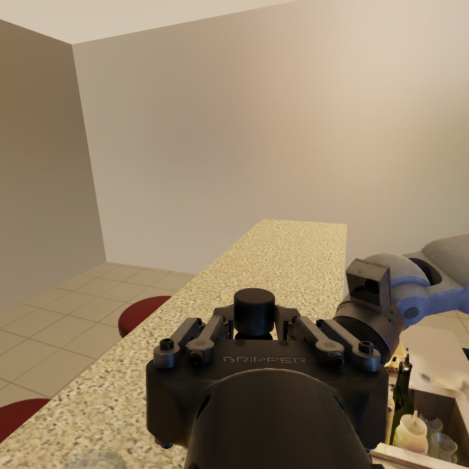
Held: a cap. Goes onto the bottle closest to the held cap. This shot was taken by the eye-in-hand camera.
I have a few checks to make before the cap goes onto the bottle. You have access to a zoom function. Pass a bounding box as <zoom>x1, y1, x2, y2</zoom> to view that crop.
<zoom>190, 290, 290, 390</zoom>
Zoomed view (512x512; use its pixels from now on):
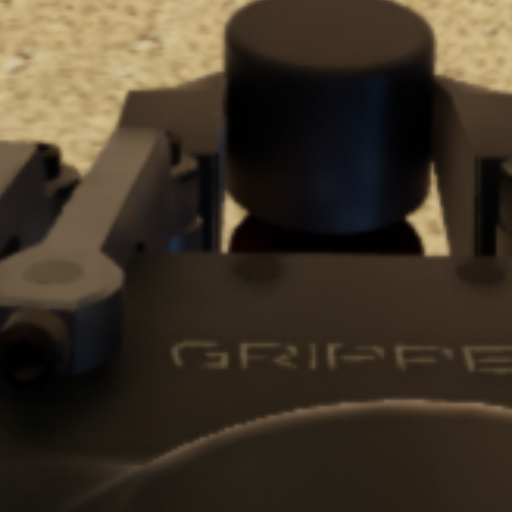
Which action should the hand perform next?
Tilt the cap's tail end 5° towards the camera, pivoting on its leading end. Shift the cap 12 mm towards the camera. Then push it straight on.
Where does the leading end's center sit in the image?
[326, 177]
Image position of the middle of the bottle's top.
[325, 245]
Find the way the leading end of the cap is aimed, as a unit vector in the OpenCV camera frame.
[-0.01, 0.98, 0.20]
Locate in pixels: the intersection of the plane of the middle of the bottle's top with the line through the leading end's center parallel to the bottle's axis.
[326, 194]
